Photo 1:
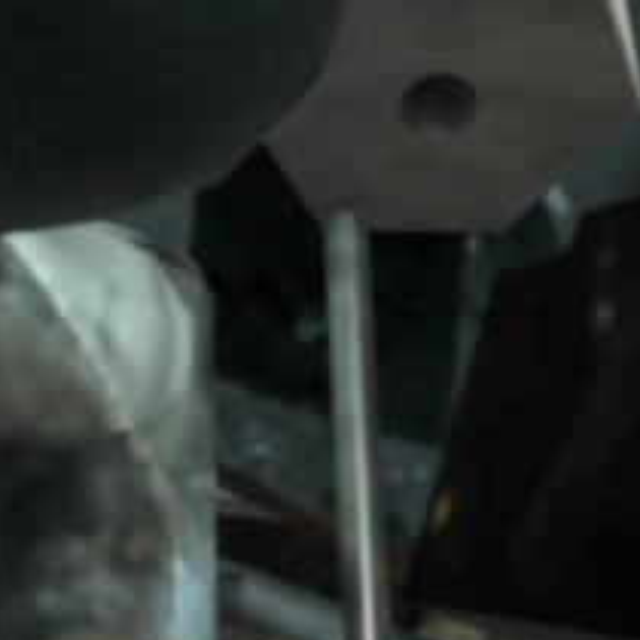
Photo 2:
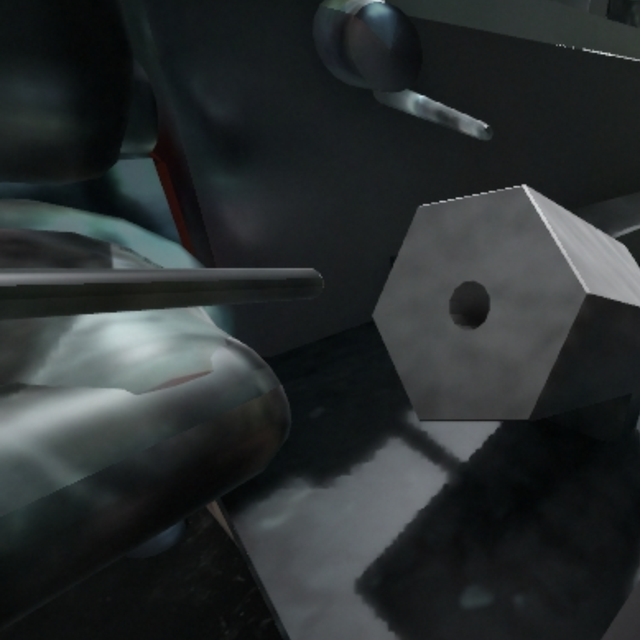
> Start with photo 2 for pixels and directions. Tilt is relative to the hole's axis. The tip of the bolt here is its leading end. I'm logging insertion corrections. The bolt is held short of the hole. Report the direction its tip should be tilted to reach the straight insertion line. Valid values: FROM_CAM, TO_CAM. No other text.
TO_CAM
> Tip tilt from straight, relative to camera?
4° away from the camera.
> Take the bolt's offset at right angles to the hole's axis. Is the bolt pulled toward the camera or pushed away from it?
pushed
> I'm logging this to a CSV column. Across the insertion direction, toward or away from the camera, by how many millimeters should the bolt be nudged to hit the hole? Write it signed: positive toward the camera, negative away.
11
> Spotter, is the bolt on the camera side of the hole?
No
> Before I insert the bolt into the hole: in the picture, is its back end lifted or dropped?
Dropped
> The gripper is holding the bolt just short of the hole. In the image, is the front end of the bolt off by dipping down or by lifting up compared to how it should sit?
up
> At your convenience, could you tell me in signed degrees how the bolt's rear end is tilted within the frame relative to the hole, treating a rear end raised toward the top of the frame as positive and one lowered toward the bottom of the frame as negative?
-9°
